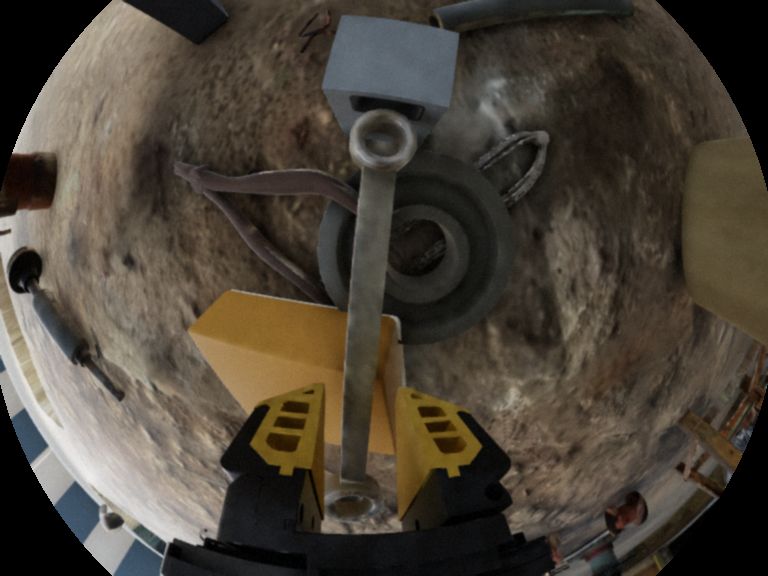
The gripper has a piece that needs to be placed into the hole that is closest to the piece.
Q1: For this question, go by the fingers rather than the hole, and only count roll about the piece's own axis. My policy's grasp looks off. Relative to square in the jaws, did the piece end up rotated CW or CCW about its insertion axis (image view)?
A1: CW

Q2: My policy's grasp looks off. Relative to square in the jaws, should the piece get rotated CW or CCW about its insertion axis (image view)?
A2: CCW

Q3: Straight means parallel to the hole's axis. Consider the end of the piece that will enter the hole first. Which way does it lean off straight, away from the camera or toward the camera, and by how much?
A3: Away from the camera, 8°

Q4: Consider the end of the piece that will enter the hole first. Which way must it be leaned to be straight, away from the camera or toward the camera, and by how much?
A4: Toward the camera, 8°

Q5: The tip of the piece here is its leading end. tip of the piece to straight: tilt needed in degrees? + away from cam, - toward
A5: -8°

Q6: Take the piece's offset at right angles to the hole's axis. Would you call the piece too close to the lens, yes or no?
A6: Yes

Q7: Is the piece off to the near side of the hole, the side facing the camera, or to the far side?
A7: near

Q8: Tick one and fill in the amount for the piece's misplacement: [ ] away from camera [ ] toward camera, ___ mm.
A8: Toward camera, 2.5 mm

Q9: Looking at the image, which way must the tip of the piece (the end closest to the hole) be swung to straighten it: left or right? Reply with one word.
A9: right

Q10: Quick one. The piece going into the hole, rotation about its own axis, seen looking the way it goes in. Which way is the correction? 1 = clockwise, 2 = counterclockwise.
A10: 2

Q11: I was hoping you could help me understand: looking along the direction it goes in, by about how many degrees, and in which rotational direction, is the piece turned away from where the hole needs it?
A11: 8° clockwise
